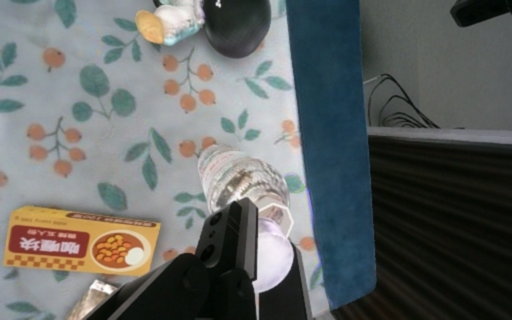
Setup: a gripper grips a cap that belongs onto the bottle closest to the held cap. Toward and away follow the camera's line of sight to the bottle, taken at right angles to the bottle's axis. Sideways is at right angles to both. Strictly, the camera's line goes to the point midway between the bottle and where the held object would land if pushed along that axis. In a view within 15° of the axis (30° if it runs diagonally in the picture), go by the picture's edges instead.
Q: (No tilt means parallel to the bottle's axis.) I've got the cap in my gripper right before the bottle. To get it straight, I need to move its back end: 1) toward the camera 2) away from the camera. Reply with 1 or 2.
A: 1
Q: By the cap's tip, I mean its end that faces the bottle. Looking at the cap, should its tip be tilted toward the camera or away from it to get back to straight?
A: away
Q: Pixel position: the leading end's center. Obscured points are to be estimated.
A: x=253, y=245
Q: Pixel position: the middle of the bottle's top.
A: x=272, y=225
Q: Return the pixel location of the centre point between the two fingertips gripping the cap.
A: x=258, y=242
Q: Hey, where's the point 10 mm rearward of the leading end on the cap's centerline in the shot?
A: x=259, y=259
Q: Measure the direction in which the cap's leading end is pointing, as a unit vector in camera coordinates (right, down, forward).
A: [-0.31, -0.26, 0.92]
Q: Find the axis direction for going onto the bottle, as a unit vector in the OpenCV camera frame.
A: [-0.28, -0.15, 0.95]
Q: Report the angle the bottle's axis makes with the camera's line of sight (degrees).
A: 32°
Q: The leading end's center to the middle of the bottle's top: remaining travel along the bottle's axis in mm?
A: 12 mm
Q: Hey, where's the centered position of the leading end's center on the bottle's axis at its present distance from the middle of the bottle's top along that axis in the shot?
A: x=281, y=235
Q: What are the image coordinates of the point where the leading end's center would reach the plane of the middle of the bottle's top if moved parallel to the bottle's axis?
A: x=246, y=234
